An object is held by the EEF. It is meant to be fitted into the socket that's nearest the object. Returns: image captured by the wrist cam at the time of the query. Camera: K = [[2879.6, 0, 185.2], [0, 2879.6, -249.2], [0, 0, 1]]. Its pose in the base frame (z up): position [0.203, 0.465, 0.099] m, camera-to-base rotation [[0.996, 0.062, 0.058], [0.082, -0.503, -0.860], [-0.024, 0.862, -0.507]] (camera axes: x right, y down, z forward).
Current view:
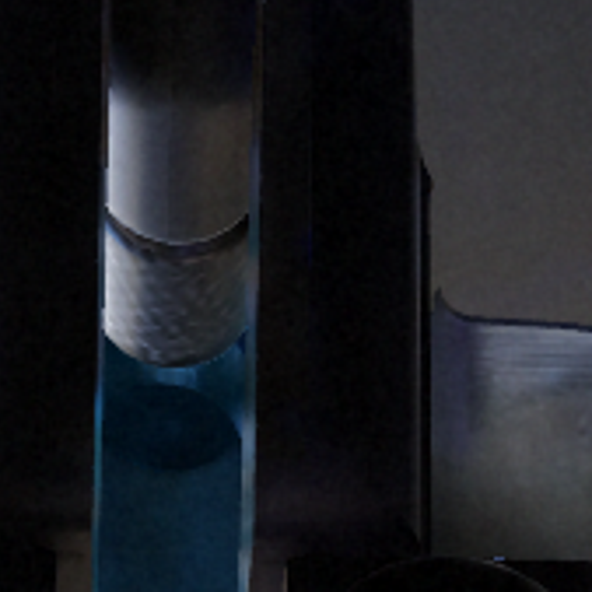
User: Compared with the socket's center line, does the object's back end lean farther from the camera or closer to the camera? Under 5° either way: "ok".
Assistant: farther

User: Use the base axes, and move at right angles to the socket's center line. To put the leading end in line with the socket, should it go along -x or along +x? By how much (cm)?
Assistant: 0.01 cm -x

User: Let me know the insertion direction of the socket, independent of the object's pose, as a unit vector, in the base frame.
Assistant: [0.06, -1.00, 0.00]

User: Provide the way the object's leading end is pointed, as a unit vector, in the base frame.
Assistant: [0.06, -0.99, 0.14]

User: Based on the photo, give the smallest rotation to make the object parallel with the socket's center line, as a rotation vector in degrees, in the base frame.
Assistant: [8, 0, 0]

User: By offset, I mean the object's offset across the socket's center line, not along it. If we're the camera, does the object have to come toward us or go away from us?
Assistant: toward us
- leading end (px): (172, 306)
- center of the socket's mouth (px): (167, 389)
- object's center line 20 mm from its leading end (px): (178, 128)
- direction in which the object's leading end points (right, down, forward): [-0.02, 0.62, 0.79]
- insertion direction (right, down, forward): [-0.02, 0.51, 0.86]
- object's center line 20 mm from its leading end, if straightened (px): (178, 175)
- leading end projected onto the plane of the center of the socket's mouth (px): (170, 339)
